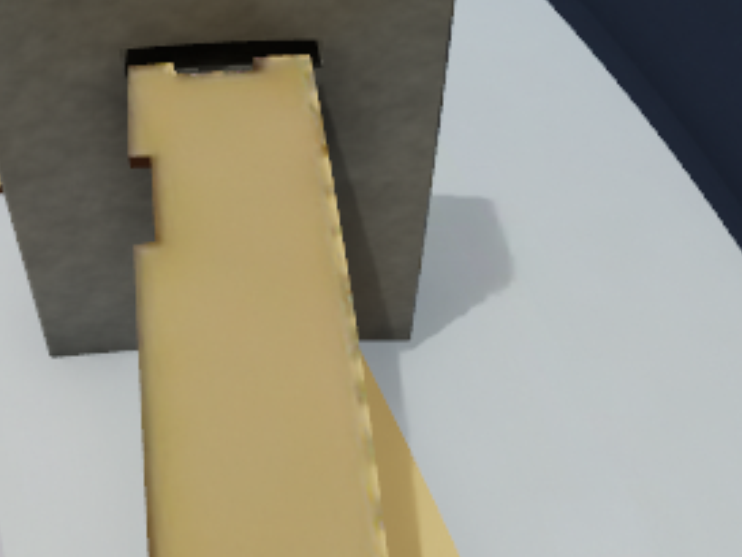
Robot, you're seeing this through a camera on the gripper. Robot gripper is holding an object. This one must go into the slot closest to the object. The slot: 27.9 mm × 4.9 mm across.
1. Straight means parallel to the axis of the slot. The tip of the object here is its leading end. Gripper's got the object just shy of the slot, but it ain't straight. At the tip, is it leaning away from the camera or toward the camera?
Toward
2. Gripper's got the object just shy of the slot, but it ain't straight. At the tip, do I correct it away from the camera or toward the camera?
Away
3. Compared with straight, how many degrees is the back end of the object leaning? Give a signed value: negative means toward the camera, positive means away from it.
+12.5°
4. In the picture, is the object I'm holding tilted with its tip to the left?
Yes
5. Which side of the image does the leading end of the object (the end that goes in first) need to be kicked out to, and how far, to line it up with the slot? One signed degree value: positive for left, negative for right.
-2.0°
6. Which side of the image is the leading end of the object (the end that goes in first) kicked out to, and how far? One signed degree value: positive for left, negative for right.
2.0°
